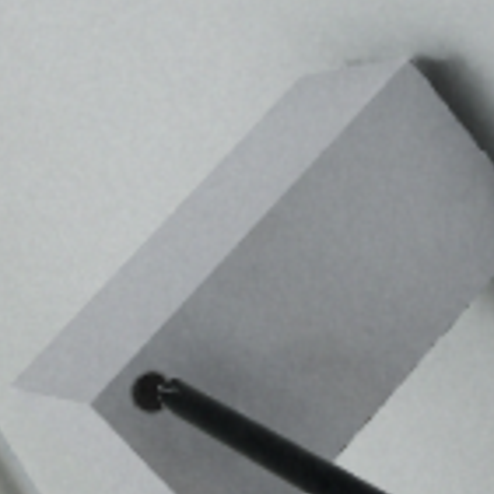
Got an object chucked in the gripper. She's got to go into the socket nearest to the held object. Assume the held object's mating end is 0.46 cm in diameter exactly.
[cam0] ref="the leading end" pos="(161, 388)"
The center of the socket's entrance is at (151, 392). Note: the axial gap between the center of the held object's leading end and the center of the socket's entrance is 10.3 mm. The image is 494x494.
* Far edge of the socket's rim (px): (169, 395)
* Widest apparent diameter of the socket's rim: 40 px
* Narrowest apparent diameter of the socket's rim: 36 px
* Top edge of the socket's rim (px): (155, 372)
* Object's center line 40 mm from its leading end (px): (316, 477)
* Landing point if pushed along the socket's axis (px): (132, 382)
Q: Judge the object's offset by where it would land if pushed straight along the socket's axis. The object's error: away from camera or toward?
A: Toward the camera.
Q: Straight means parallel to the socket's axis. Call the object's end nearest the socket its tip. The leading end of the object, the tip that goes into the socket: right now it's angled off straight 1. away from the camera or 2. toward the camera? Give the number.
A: 2
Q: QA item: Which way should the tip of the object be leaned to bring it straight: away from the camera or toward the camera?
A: The tip should be leaned 5° away from the camera.
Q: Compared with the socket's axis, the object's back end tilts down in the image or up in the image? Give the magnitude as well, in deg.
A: Down, 10 degrees
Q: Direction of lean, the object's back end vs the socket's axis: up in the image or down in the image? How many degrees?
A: Down, 10 degrees
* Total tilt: 11 degrees
